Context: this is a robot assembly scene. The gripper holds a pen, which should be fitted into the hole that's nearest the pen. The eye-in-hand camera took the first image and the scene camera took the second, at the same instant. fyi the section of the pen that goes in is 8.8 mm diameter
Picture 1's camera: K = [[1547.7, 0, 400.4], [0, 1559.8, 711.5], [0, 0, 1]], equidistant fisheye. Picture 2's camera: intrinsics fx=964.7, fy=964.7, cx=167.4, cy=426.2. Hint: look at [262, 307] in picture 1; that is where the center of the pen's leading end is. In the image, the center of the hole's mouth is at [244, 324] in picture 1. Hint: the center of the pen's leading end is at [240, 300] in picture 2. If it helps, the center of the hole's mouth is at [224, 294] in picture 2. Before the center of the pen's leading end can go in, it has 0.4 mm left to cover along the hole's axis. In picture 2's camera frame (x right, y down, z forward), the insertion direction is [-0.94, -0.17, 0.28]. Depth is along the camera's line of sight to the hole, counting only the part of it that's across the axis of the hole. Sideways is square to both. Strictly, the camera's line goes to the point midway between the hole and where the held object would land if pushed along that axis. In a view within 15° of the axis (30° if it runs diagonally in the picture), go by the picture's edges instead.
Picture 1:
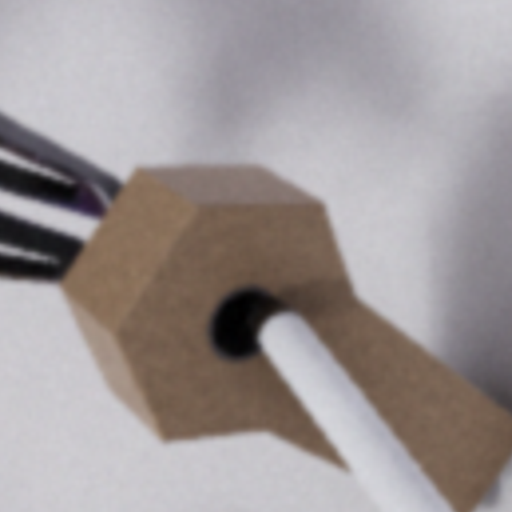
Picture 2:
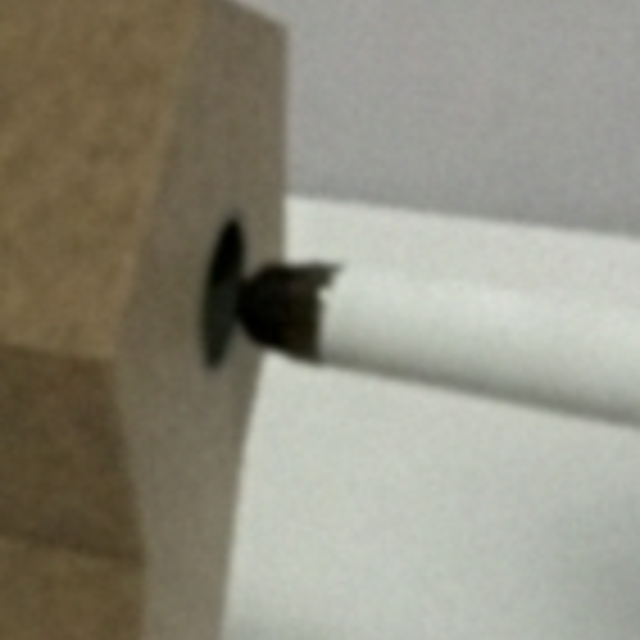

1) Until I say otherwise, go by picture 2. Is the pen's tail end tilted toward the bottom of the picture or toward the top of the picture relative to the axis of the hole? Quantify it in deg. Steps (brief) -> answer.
Leading end at [240, 300]
20 mm back along its center line: [471, 342]
If it were straight, that would be at [477, 333]
The difference has a component of 8.7 px toward the bottom of the picture
At about 12.63 px/mm, that's 8.7 / 12.63 = 0.7 mm
Its tail end leans asin(0.7 / 20) = 2° that way, so its leading end points toward the top of the picture
So: 2° down
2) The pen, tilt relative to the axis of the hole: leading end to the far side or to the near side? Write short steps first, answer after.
If it were straight, the pen would be seen about 77° from end-on
It's seen about 67° from end-on
Its tail end leans 77 - 67 = 10° to the near side, so its leading end points to the far side
So: Far side
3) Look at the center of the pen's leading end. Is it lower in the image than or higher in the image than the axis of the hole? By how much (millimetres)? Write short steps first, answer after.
Leading end at [240, 300], hole at [224, 294]
Gap along the axis ≈ 0.4 mm
Pushed straight in, it lands at [236, 299]
Its miss has a component of 3.5 px toward the bottom of the picture
Scale that way ≈ 11.84 px/mm
Offset = 3.5 / 11.84 = 0.3 mm
So: 0.3 mm lower
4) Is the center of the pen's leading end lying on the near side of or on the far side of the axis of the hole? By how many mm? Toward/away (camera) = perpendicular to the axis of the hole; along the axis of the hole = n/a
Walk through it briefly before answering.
Picture 2: leading end at [240, 300], hole at [224, 294]
Picture 1: leading end at [262, 307], hole at [244, 324]
Let g be the gap along the axis, d the offset away from picture 2's camera, and s the offset downward in picture 2
s ≈ 0.3 mm
In picture 2 it looks 1.5 mm out along the axis: 0.97 g + 0.25 d = 1.5
In picture 1 it looks -4.3 mm across the axis (down is positive): -1.0 d + 0.1 s = -4.3
Solving: g = 0.4 mm, d = 4.3 mm
So: 4.3 mm to the far side
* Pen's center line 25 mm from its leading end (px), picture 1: [320, 383]
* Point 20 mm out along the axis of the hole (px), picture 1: [300, 367]
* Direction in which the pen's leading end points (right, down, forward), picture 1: [-0.45, -0.68, 0.58]
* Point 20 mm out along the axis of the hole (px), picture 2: [473, 329]
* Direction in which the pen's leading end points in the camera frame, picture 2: [-0.87, -0.22, 0.43]
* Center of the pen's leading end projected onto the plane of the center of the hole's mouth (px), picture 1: [261, 307]
